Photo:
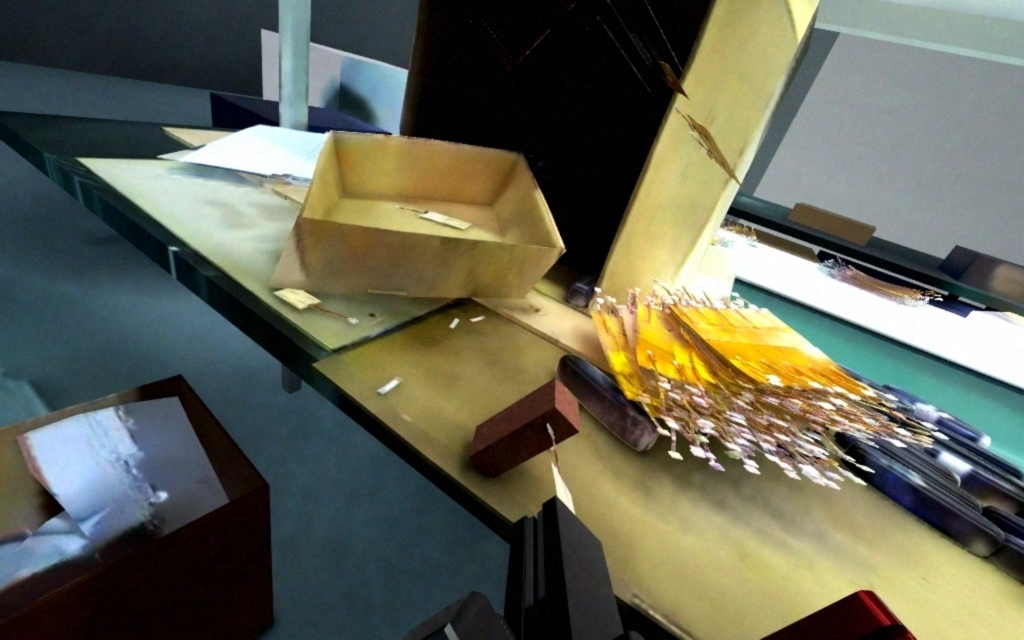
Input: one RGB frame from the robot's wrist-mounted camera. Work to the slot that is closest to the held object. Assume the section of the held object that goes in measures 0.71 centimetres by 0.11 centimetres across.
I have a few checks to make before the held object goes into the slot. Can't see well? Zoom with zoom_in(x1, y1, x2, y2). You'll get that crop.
zoom_in(500, 400, 600, 500)
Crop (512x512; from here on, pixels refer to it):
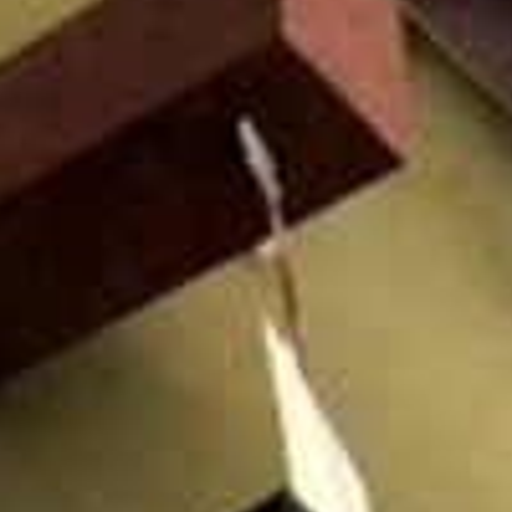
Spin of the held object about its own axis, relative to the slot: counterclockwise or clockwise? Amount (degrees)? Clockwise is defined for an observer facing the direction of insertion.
Clockwise, 14 degrees
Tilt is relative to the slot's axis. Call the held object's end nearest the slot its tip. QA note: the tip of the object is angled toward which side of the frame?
Left
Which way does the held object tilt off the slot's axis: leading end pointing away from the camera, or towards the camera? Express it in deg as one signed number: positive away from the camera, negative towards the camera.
7
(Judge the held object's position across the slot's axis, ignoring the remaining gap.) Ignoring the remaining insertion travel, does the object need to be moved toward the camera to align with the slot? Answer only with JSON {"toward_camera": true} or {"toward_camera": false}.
{"toward_camera": false}
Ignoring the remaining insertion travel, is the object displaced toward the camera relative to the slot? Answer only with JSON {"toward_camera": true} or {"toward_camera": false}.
{"toward_camera": true}
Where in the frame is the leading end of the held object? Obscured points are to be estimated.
(256, 143)
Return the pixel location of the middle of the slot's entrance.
(251, 156)
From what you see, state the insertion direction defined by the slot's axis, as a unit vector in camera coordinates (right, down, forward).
[0.10, -0.46, 0.88]
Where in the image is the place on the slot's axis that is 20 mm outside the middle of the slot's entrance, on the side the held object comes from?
(247, 289)
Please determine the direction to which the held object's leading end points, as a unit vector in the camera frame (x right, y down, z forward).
[-0.03, -0.35, 0.94]
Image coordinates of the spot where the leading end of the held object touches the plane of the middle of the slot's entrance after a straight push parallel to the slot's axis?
(256, 136)
